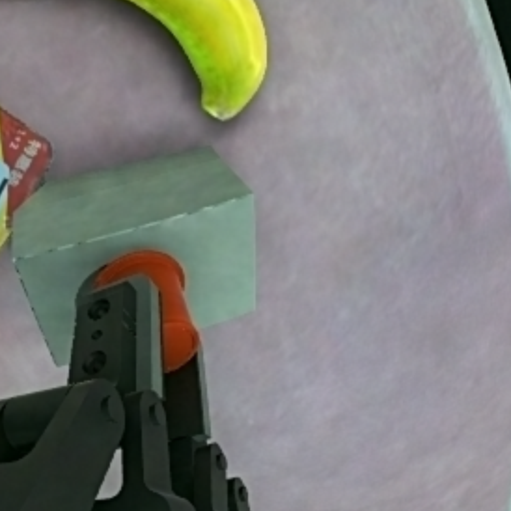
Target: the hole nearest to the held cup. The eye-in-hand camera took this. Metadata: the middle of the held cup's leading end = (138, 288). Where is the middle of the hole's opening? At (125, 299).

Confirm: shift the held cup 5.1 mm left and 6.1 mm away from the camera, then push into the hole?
Yes. It's already straight, so go ahead.
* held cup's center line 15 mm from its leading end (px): (150, 318)
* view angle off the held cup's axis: 42°
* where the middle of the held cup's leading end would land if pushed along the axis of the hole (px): (135, 282)
